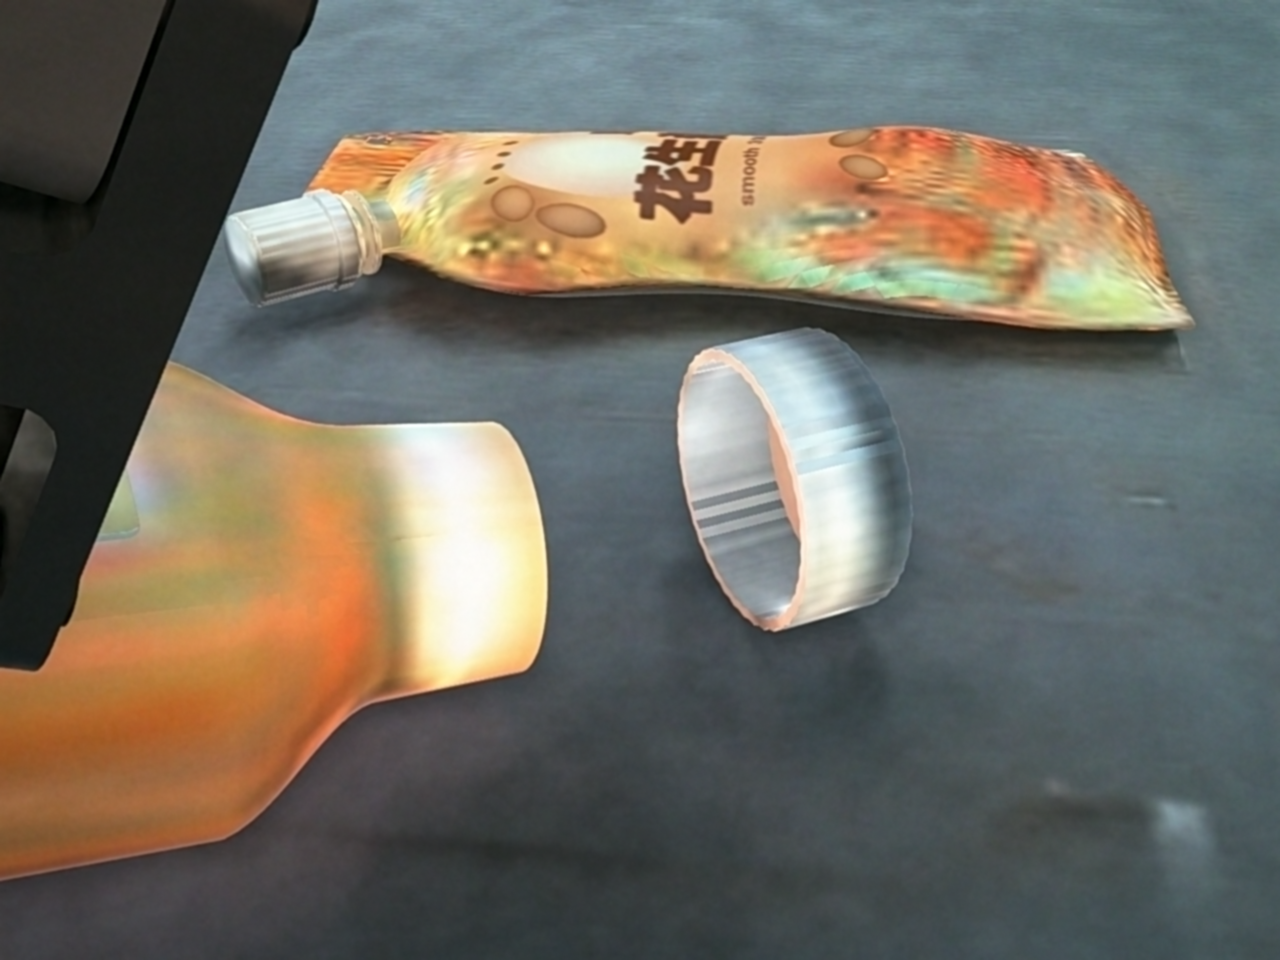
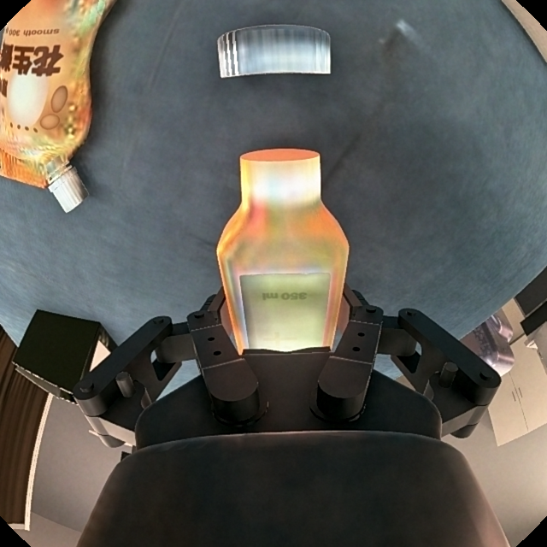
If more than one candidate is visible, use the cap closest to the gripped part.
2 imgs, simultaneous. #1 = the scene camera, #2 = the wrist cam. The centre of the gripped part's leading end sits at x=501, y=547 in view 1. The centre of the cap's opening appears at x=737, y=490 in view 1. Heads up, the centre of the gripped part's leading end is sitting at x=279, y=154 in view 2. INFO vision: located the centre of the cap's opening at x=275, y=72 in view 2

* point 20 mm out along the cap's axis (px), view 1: x=604, y=523
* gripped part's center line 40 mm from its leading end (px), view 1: x=187, y=583
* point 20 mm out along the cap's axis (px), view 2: x=277, y=120
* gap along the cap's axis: 35 mm
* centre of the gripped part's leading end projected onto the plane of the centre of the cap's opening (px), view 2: x=276, y=72
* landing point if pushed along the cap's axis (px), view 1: x=738, y=488
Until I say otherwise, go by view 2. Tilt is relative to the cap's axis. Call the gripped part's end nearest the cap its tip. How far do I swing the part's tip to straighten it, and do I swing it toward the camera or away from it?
9°, toward the camera
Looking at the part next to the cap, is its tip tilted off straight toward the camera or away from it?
Its tip is tilted off away from the camera.
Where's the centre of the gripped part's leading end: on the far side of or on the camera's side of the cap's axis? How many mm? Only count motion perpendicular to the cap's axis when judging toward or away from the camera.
camera's side, 1 mm
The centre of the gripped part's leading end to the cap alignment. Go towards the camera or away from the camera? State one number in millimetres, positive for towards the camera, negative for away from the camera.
-1
